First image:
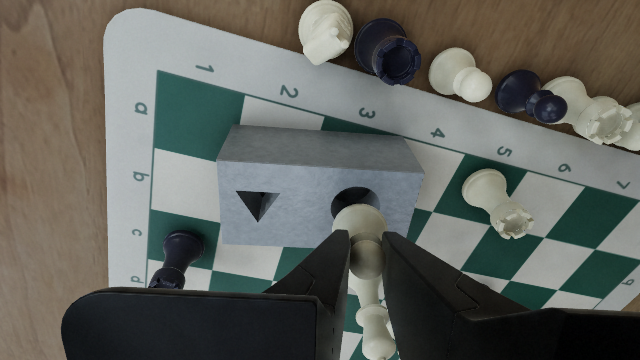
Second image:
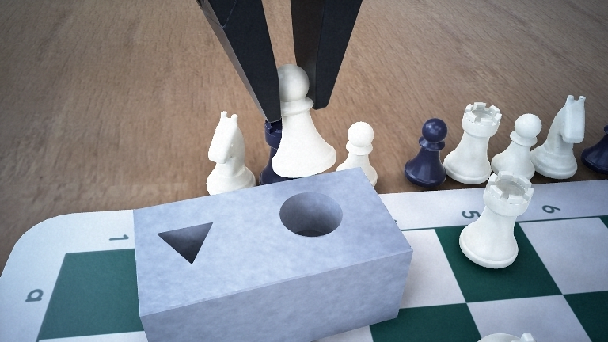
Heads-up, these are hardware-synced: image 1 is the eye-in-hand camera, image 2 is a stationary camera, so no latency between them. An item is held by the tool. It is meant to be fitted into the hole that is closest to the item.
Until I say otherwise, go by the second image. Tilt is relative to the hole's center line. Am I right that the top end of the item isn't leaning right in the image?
Yes
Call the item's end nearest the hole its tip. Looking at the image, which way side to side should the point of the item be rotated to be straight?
Left
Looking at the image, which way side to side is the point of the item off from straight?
Right
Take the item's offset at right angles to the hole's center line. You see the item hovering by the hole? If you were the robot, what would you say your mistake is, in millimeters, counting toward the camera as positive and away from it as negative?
-3 mm
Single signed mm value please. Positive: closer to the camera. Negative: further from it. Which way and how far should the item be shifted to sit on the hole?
3
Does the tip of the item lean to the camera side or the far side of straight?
It leans to the camera side, by 16°.
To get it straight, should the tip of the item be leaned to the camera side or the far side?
Lean it 16° to the far side.
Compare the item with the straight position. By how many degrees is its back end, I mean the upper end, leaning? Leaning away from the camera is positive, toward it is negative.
+16°
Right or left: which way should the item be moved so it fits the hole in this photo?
right
